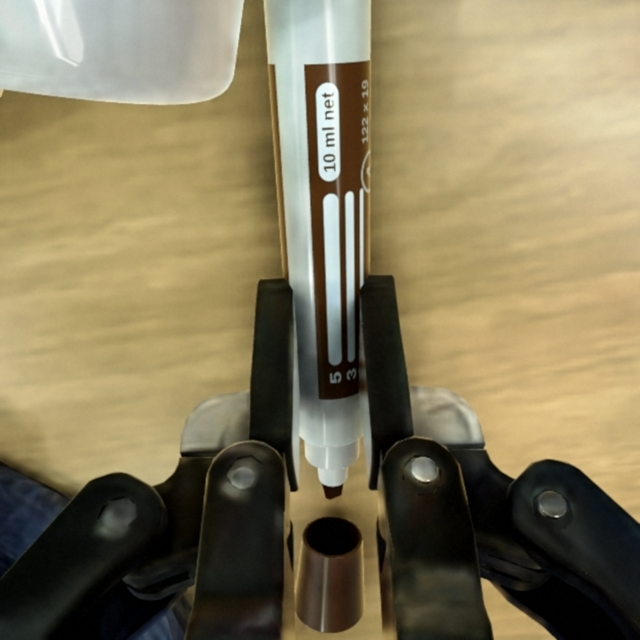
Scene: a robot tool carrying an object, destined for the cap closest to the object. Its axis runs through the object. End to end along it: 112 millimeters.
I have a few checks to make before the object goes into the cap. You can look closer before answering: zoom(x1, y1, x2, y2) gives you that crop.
zoom(220, 360, 470, 610)
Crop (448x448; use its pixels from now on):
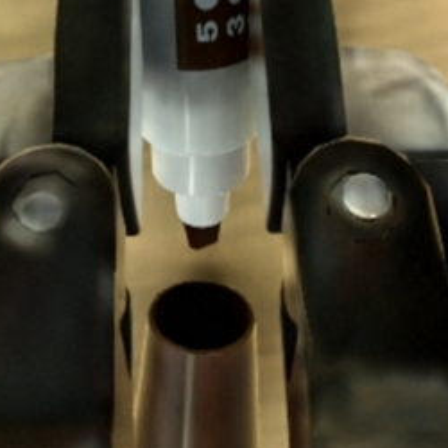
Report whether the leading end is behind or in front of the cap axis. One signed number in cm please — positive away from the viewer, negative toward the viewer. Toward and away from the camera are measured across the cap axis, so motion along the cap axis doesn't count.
-0.41
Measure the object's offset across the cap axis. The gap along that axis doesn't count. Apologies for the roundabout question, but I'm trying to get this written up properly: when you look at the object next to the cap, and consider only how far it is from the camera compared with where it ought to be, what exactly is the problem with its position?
It's too close to the camera
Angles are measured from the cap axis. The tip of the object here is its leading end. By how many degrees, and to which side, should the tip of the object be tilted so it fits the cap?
4° to the left
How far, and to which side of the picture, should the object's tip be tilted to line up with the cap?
4° to the left
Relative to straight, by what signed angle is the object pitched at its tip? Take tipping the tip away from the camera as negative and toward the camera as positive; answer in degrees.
-2°
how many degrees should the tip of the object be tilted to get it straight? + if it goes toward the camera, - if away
+2°
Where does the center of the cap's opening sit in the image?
[201, 314]
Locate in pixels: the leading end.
[206, 248]
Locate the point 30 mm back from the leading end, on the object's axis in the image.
[199, 54]
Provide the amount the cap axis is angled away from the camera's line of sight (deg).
49°
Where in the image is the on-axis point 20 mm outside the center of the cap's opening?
[207, 196]
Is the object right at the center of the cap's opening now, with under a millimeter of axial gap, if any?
no
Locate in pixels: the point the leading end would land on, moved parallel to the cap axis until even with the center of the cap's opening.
[201, 335]
